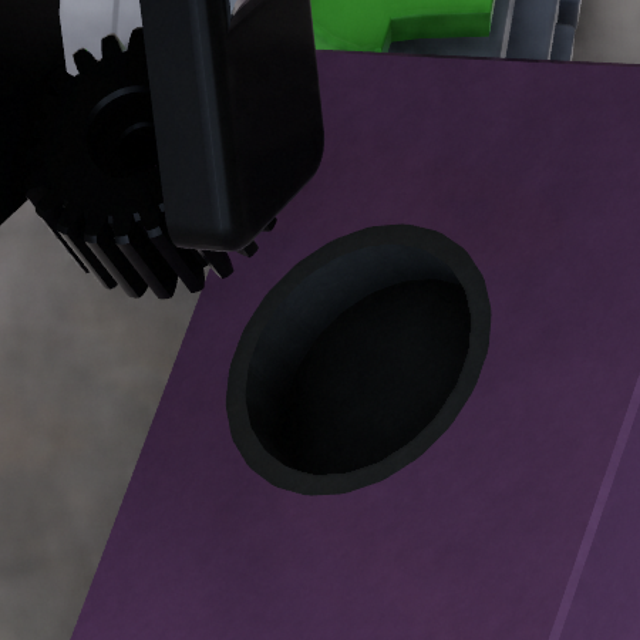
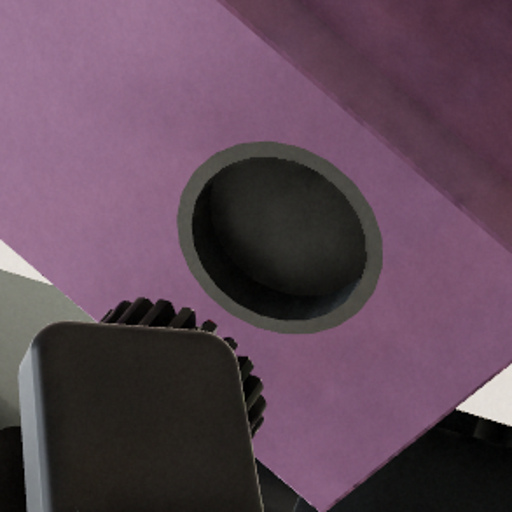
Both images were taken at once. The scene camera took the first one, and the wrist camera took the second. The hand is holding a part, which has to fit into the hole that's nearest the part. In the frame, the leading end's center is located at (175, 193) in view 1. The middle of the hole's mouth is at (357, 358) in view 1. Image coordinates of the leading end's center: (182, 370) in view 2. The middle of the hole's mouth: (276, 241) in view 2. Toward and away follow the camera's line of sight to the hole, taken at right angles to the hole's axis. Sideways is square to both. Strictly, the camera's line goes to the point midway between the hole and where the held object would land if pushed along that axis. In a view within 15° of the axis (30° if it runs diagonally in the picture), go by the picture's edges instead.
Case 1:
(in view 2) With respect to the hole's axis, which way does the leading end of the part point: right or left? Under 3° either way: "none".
none
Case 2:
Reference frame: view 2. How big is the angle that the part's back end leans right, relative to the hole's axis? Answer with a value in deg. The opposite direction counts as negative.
-1
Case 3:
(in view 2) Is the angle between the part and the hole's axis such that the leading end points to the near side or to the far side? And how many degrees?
Near side, 13°
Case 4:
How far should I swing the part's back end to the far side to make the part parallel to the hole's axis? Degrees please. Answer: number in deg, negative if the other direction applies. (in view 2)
-13
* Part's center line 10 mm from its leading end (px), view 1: (137, 141)
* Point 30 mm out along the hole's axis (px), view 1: (190, 205)
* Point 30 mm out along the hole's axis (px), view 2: (193, 358)
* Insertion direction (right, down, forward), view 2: [0.40, -0.49, 0.78]
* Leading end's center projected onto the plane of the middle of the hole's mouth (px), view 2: (275, 241)
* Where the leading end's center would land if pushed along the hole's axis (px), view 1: (357, 360)
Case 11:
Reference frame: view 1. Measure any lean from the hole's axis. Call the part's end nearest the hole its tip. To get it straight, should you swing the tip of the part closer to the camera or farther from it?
closer
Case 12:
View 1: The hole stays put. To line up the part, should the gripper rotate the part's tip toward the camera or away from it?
Rotate the tip 11° toward the camera.
